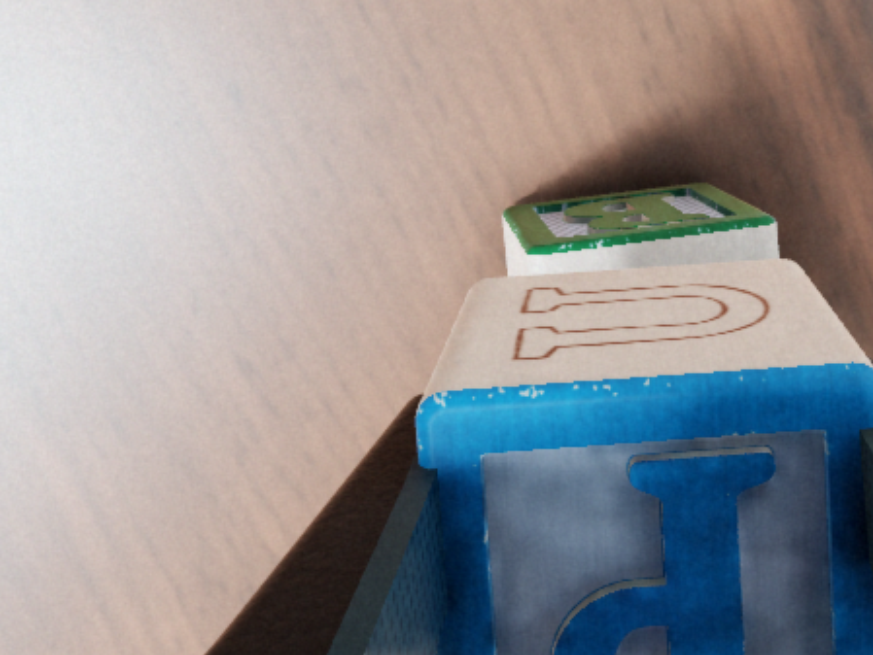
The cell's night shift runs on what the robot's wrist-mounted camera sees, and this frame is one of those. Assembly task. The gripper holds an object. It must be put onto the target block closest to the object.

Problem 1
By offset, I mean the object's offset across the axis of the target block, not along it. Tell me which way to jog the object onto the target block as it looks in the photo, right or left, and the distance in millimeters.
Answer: Right, 9.3 millimeters
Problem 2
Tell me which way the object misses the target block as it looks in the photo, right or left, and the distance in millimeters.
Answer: Left, 9.3 millimeters
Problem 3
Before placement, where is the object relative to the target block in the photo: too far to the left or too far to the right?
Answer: It's too far to the left.
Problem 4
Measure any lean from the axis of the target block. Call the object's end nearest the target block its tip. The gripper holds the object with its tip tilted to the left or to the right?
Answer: The tip is tilted to the right.
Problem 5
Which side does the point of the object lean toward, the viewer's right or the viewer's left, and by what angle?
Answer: The viewer's right, 11°
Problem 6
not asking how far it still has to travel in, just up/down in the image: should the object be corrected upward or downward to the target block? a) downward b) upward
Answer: a
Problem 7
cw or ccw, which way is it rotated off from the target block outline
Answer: cw
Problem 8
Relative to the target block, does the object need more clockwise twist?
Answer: No.
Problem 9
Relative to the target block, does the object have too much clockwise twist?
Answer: Yes.
